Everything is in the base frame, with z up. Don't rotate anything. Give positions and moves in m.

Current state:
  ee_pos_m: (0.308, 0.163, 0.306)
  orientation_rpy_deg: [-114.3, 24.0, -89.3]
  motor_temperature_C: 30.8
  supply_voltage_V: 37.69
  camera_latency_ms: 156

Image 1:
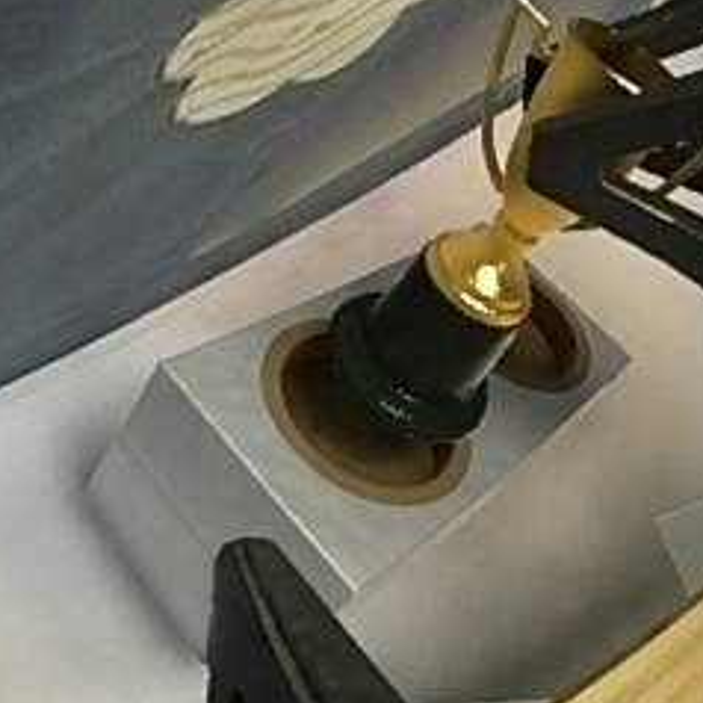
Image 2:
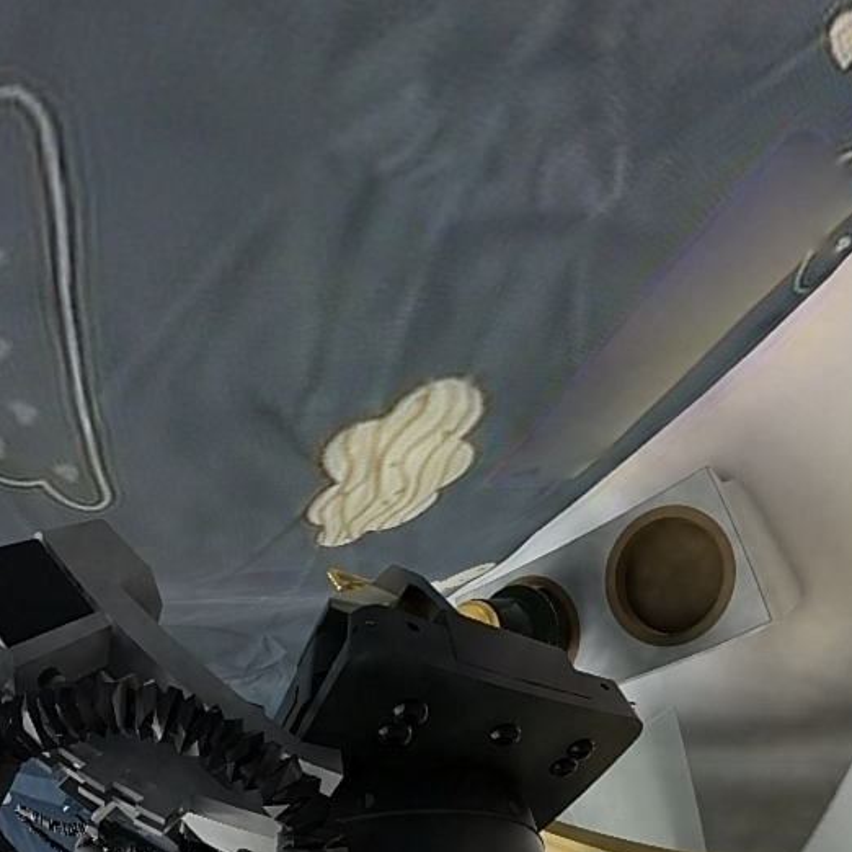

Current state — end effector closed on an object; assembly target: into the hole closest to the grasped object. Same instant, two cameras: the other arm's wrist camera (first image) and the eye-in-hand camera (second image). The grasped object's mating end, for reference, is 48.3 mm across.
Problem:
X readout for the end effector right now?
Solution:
0.308 m
